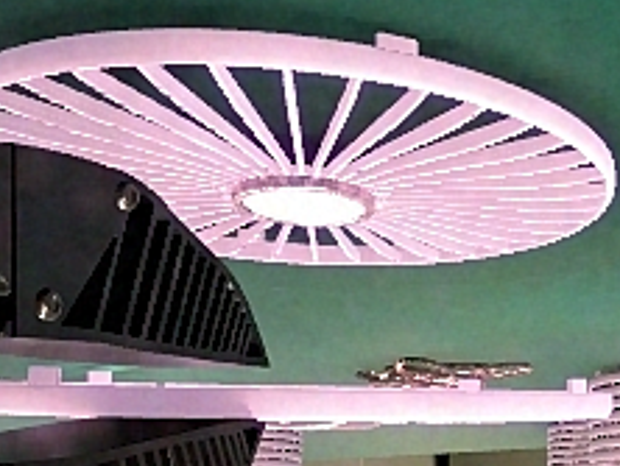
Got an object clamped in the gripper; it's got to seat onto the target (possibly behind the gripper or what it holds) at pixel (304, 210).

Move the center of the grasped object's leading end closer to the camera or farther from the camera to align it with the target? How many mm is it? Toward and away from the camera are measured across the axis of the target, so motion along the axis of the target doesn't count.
Unclear from this view: somewhere between 18 mm closer and 8 mm closer. I'd look again from closer, or from another side.

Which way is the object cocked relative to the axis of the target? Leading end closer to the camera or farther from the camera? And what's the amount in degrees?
closer, 7°

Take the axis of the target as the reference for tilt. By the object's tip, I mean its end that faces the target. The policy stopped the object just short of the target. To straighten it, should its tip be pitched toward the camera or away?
Its tip should be pitched away from the camera.

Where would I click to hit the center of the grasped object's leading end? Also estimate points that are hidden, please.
(312, 374)

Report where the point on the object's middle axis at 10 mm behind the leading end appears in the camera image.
(311, 417)

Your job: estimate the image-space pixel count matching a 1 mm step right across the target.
4.6

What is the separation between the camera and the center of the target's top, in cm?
25.1 cm

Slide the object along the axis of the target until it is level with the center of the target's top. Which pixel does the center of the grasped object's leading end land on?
(315, 224)

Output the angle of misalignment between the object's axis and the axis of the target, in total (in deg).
7°
